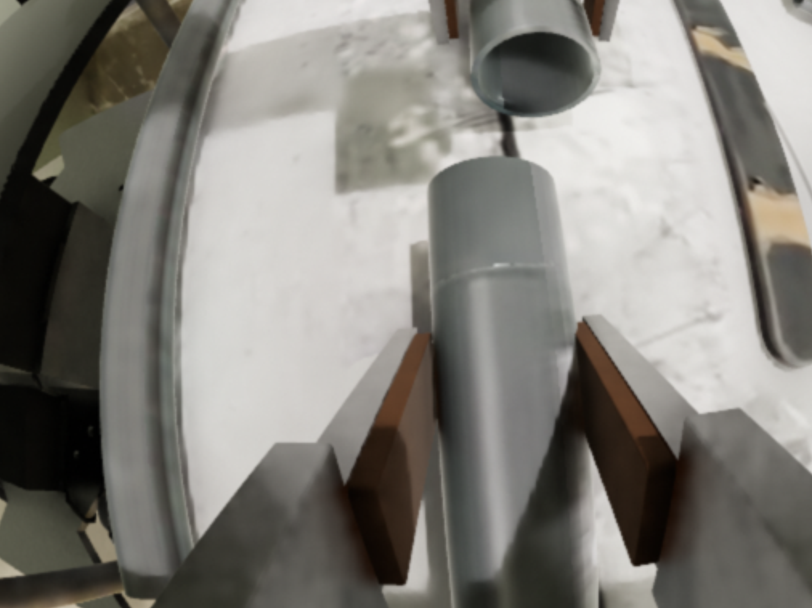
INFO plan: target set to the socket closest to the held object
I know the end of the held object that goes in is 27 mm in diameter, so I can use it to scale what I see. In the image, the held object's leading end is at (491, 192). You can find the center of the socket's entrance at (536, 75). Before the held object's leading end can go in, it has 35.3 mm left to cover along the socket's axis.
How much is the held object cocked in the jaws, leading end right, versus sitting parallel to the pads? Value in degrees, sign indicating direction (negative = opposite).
0
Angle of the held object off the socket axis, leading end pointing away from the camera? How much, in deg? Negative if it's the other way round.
-1
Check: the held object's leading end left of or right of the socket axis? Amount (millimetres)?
Left, 12.6 mm
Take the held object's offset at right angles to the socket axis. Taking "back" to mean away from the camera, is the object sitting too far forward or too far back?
too far forward
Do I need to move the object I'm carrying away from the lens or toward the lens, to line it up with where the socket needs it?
I need to move it away from the lens.
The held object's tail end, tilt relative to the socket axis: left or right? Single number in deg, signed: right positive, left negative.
0
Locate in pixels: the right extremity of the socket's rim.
(593, 72)
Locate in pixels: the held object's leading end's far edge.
(497, 221)
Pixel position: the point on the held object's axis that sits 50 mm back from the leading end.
(508, 441)
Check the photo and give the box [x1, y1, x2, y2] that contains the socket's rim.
[478, 30, 593, 111]
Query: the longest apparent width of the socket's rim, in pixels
116 px
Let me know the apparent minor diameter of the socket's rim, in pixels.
80 px
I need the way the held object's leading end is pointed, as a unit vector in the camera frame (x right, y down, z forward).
[-0.07, -0.97, 0.25]
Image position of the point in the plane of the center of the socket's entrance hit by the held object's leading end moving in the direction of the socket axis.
(485, 76)
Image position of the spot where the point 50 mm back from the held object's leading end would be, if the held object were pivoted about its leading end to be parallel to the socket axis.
(505, 441)
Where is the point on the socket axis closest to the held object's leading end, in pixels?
(551, 190)
